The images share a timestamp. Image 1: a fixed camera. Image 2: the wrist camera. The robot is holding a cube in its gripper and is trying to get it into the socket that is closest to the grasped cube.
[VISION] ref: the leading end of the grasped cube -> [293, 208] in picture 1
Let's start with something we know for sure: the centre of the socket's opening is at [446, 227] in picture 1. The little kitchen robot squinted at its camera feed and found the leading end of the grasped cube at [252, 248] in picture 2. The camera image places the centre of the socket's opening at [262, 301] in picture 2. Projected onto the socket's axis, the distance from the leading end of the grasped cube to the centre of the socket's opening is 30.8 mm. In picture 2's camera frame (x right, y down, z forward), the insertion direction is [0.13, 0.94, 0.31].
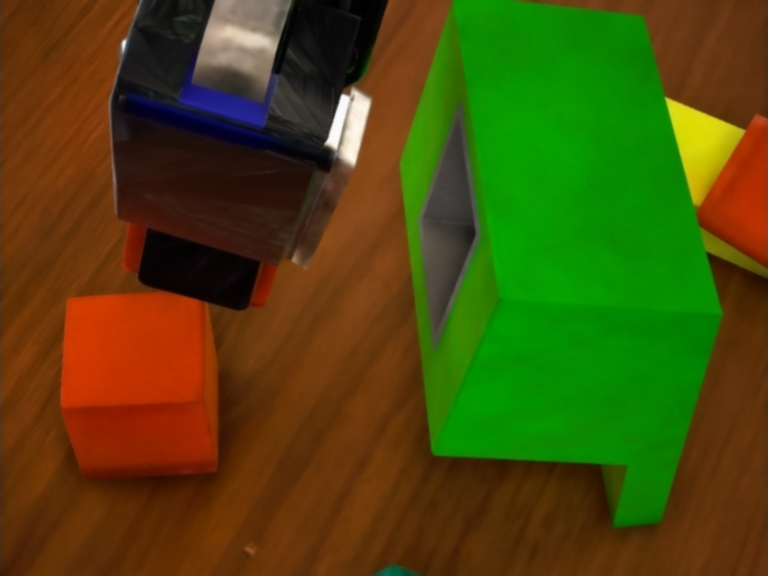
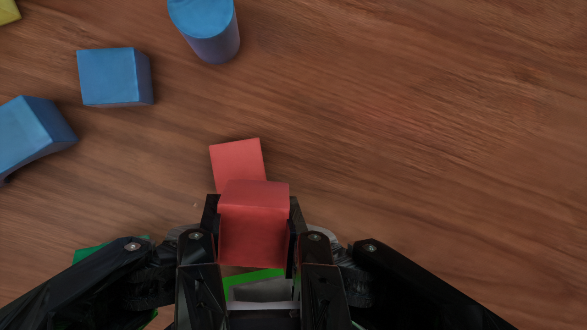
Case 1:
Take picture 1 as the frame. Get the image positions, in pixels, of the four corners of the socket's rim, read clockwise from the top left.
[458, 115], [476, 234], [435, 336], [421, 220]
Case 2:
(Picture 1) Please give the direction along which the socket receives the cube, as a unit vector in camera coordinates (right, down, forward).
[0.97, 0.07, 0.21]
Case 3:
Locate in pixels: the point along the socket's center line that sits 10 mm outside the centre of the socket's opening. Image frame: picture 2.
[259, 284]
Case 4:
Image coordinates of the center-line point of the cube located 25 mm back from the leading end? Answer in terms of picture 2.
[255, 199]
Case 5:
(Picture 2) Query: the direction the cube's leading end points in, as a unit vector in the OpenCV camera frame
[-0.09, 0.95, 0.31]
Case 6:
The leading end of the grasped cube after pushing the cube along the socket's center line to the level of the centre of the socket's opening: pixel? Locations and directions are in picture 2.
[262, 303]
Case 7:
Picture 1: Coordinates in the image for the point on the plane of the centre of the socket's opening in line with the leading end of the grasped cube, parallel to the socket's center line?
[448, 222]
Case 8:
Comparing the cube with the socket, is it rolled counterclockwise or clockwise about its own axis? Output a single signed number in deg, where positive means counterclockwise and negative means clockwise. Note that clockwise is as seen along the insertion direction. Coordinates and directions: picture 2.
-7
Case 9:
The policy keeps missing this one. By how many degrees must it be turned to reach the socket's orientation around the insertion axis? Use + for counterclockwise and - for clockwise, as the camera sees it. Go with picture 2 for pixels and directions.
7°
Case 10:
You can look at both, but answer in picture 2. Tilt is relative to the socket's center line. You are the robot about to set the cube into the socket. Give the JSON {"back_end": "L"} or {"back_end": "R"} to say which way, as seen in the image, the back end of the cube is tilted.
{"back_end": "R"}
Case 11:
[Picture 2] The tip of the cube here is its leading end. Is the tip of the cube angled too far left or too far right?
Too far left
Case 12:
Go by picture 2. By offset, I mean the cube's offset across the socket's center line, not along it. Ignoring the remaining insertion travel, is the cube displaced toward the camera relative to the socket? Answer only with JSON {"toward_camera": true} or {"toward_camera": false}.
{"toward_camera": true}
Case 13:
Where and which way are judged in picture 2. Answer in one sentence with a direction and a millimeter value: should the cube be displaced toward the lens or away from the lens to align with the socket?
It should be displaced 1.6 mm away from the lens.
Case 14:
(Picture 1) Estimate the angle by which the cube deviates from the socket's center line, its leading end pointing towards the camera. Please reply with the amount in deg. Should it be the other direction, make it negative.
+7
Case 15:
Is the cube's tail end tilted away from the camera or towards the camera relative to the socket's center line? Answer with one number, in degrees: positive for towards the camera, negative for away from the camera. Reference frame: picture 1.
-7
